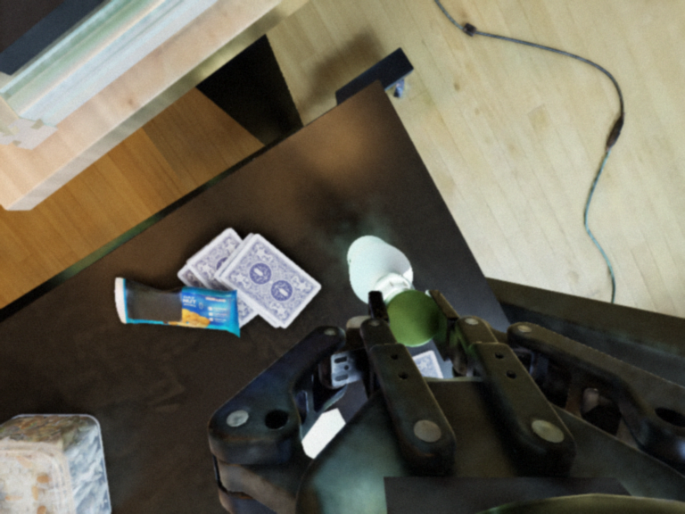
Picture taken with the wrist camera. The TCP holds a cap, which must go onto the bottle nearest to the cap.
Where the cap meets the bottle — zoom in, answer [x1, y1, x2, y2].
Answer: [350, 250, 450, 350]
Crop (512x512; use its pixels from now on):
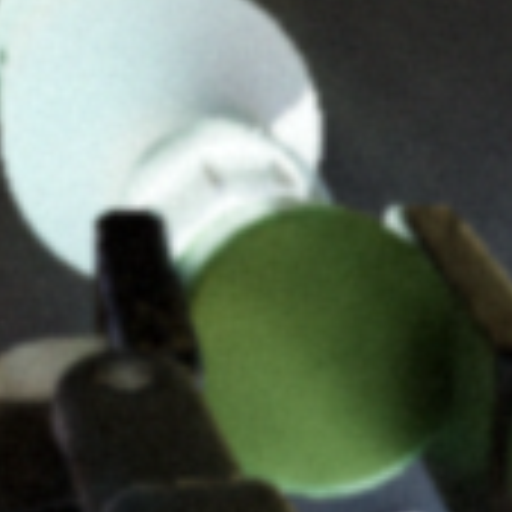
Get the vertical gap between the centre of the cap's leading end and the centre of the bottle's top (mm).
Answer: 5.5
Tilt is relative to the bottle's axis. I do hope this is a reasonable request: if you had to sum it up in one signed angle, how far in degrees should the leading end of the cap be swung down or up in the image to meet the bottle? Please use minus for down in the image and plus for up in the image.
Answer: +13°
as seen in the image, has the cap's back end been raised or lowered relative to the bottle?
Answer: it's been raised.
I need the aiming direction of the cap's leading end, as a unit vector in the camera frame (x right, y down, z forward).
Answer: [0.03, 0.05, 1.00]
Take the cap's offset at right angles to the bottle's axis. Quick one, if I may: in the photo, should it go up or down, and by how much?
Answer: Up, 3.6 mm
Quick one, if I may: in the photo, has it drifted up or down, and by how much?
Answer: Down, 3.6 mm
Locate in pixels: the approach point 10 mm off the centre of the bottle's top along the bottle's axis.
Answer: (273, 310)
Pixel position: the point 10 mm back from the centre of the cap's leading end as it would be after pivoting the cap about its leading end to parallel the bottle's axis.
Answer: (312, 365)
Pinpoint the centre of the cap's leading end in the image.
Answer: (288, 328)
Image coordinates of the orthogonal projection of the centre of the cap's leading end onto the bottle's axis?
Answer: (263, 295)
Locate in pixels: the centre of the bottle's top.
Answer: (252, 278)
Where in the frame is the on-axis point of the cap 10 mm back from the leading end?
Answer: (307, 343)
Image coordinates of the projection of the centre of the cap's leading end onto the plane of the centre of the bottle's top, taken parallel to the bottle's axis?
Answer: (276, 310)
